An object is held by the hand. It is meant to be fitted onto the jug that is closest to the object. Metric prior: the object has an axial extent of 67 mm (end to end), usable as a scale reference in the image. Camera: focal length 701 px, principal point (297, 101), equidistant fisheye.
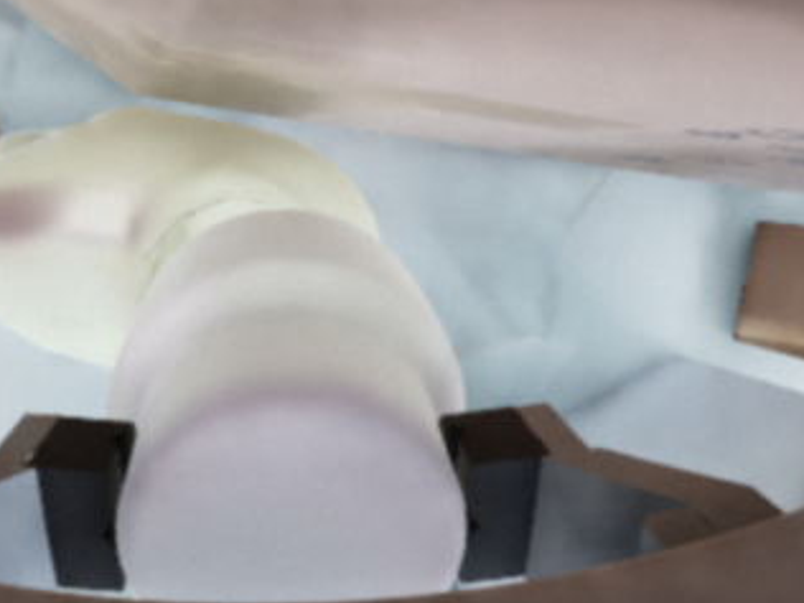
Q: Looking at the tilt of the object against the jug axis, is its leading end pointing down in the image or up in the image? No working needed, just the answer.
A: up

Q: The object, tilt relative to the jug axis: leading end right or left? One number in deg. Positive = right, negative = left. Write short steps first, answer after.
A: Leading end at (283, 351)
50 mm back along its center line: (289, 481)
If it were straight, that would be at (377, 457)
The difference has a component of 85.4 px left
At about 7.42 px/mm, that's 85.4 / 7.42 = 11.5 mm
Its tail end leans asin(11.5 / 50) = 13° that way, so its leading end points right
=> +13

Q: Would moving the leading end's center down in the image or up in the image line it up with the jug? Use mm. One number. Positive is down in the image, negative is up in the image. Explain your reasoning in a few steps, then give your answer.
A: Leading end at (283, 351), jug at (241, 300)
Gap along the axis ≈ 39.8 mm
Pushed straight on, it lands at (244, 304)
Its miss has a component of 3.9 px down in the image
Scale that way ≈ 3.85 px/mm
Offset = 3.9 / 3.85 = 1.0 mm
=> -1.0

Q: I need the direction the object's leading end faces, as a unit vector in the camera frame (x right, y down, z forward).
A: [-0.03, 0.00, 1.00]
